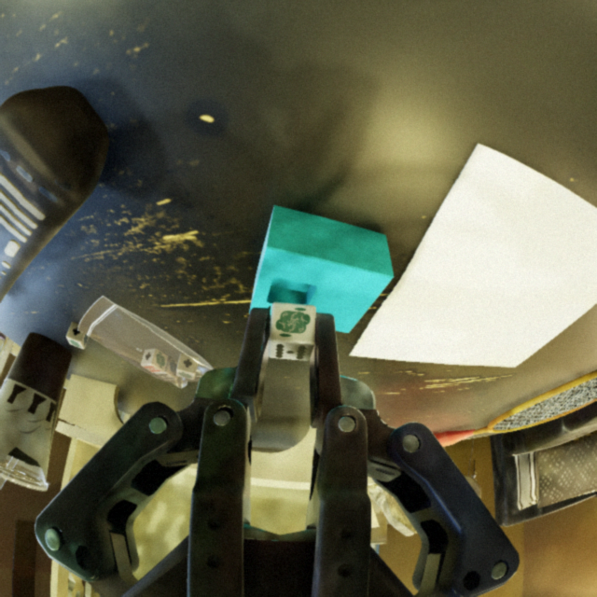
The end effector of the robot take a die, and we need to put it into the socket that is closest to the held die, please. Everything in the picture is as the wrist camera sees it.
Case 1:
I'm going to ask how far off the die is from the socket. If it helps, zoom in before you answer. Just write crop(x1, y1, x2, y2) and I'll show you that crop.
crop(230, 230, 360, 360)
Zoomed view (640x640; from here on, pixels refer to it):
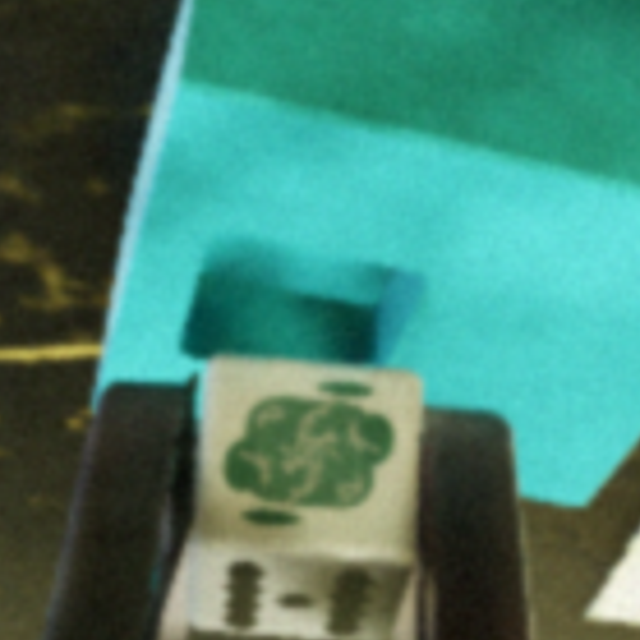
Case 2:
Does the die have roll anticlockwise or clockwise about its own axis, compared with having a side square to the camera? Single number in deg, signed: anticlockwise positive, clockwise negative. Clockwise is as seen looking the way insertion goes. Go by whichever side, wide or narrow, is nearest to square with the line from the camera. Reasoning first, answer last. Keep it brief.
Across its leading end, its midline runs from (204, 400) to (412, 418)
Square to the camera, that would run from (204, 402) to (413, 415)
So it's rolled about 3° clockwise
So: -3
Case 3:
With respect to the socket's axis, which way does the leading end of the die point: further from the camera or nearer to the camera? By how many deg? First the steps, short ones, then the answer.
If it were straight, the die would be seen about 57° from end-on
It's seen about 60° from end-on
Its tail end leans 60 - 57 = 3° further from the camera, so its leading end points nearer to the camera
So: nearer, 3 deg
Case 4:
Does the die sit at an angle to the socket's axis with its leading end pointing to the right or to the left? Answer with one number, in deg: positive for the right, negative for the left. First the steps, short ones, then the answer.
Leading end at (309, 409)
10 mm back along its center line: (302, 525)
If it were straight, that would be at (300, 522)
The difference has a component of 2.2 px to the right
At about 13.59 px/mm, that's 2.2 / 13.59 = 0.2 mm
Its tail end leans asin(0.2 / 10) = 1° that way, so its leading end points to the left
So: -1
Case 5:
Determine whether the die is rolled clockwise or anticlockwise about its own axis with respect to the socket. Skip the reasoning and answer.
anticlockwise
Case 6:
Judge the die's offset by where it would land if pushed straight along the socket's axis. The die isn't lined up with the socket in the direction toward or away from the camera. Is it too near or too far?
Too near
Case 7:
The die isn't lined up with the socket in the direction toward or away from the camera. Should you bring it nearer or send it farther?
Farther
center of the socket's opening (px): (298, 316)
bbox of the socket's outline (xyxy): [173, 228, 434, 394]
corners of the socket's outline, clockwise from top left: (214, 228), (434, 275), (371, 394), (173, 354)
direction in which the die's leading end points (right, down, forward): [0.04, -0.84, 0.55]
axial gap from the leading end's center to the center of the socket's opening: 11.1 mm
